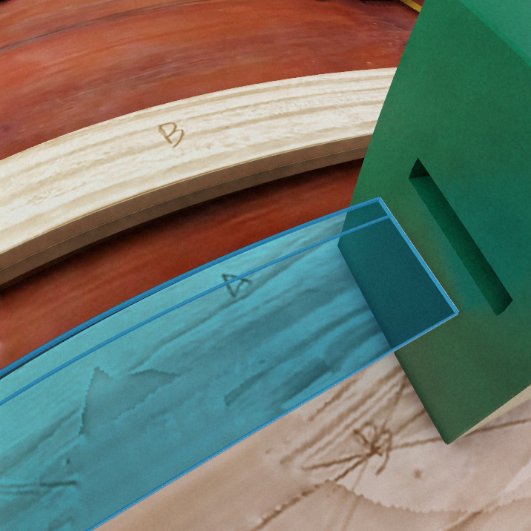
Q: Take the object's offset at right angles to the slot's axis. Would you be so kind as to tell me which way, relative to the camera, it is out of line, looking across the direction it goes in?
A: Away from the camera
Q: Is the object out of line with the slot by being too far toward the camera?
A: No
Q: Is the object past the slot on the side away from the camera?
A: Yes
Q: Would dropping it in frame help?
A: No
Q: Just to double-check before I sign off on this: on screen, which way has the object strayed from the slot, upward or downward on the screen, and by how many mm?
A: Downward, 2 mm
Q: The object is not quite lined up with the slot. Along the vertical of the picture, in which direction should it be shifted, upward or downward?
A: Upward
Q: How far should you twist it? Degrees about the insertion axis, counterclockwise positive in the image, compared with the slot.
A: +6
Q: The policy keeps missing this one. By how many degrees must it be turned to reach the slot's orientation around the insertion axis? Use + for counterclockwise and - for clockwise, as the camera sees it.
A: 6°
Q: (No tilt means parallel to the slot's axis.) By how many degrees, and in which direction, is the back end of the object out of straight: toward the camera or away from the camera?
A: 3°, toward the camera
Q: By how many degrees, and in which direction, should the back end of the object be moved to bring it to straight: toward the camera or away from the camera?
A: 3°, away from the camera
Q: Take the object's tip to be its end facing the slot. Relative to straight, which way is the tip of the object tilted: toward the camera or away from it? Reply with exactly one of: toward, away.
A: away
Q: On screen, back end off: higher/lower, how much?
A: Lower, 8°
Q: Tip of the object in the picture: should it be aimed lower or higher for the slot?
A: lower
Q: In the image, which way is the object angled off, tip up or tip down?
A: Tip up
